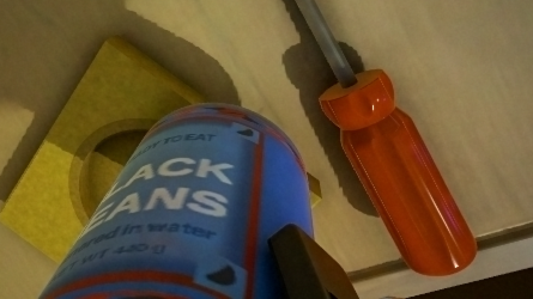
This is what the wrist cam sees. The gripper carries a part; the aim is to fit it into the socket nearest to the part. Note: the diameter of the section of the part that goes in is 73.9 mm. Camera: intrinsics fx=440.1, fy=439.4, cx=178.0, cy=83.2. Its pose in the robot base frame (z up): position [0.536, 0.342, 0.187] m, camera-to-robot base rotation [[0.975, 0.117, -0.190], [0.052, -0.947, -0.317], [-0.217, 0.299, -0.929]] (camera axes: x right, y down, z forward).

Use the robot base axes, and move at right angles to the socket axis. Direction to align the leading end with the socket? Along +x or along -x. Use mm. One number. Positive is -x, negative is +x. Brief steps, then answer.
Move right ≈ -27.1 mm, along [0.96, -0.28, 0.00]
Move farther from the camera ≈ 35.9 mm, along [-0.28, -0.96, 0.00]
x: -27.1 × 0.96 + 35.9 × -0.28 = -36.1 mm
Answer: 36.1

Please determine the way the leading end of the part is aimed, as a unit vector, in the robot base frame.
[-0.01, 0.02, -1.00]

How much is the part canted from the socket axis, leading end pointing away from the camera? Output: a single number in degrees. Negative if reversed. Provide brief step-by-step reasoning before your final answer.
If it were straight, the part would be seen about 31° from end-on
It's seen about 32° from end-on
Its back end leans 32 - 31 = 1° farther from the camera, so its leading end points closer to the camera
Answer: -1

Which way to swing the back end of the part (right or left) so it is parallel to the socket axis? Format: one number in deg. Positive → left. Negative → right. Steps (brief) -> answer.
Leading end at (217, 182)
50 mm back along its center line: (197, 265)
If it were straight, that would be at (196, 262)
The difference has a component of 1.8 px right
At about 3.17 px/mm, that's 1.8 / 3.17 = 0.6 mm
Its back end leans asin(0.6 / 50) = 1° that way, so its leading end points left
Answer: 1

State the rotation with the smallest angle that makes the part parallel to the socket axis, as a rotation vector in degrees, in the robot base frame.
[-1, 0, 0]

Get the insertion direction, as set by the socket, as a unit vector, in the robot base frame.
[0.00, 0.00, -1.00]

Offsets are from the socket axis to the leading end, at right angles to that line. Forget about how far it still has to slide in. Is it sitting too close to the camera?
Yes

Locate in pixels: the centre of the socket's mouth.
(147, 197)

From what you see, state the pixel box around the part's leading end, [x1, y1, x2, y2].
[135, 102, 307, 254]

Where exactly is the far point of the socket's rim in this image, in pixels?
(127, 252)

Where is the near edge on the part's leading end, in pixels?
(250, 109)

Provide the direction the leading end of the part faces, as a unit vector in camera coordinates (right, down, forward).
[0.21, -0.32, 0.92]

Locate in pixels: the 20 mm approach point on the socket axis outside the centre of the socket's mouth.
(135, 221)

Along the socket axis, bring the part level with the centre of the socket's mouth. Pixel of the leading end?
(223, 160)
